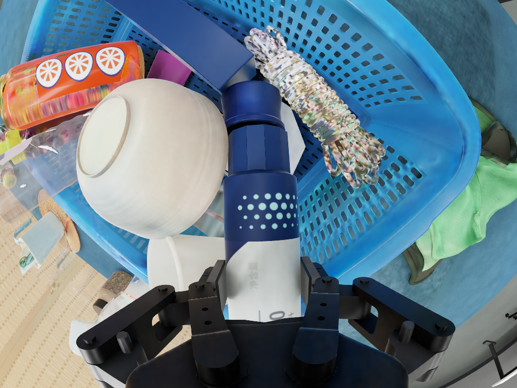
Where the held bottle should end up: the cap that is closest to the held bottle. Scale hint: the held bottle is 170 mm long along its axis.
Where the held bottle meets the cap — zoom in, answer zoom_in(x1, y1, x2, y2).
zoom_in(90, 30, 380, 320)
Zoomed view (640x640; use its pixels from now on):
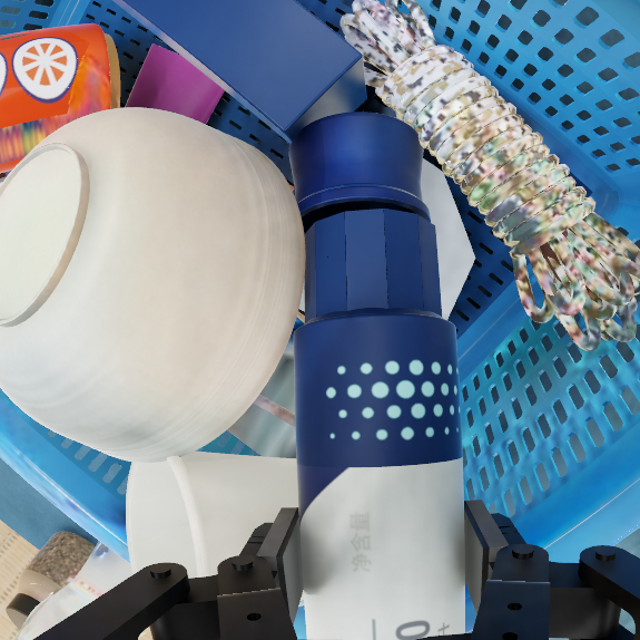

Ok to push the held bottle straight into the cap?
No. Move the held bottle 3.7 mm left and 7.2 mm away from the camera. Then guide it straight in.

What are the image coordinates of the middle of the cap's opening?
[358, 229]

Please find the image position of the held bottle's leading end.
[370, 235]

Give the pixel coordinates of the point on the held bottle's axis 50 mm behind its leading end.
[377, 395]

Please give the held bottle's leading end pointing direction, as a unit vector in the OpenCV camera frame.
[-0.04, -0.99, 0.12]

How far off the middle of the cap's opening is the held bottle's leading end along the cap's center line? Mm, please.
5.3 mm

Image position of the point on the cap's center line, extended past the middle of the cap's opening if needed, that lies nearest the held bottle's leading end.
[359, 244]

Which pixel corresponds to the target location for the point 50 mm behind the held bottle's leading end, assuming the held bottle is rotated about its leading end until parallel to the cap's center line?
[377, 394]

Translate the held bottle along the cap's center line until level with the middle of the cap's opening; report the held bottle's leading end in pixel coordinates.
[369, 220]

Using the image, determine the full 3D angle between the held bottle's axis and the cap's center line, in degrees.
1°
